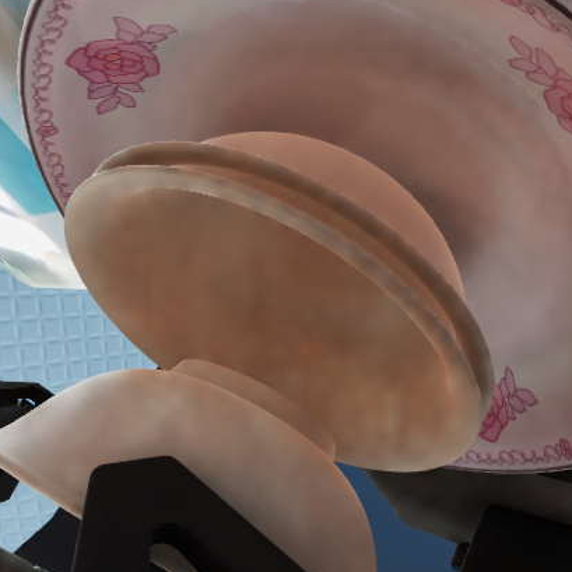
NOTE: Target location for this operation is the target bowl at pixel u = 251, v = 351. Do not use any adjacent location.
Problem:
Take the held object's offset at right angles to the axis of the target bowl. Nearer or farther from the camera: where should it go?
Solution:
nearer
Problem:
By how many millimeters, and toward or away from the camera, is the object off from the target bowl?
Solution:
11.2 mm away from the camera.
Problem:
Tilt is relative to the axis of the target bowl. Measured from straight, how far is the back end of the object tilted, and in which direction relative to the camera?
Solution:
4.4°, away from the camera
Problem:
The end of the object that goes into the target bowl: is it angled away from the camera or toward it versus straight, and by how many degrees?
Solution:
Toward the camera, 4.4°
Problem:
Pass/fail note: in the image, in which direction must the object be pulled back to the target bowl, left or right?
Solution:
Left
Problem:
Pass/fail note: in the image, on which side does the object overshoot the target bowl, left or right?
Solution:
Right
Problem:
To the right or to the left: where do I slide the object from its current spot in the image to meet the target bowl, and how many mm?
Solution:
To the left, 8.6 mm
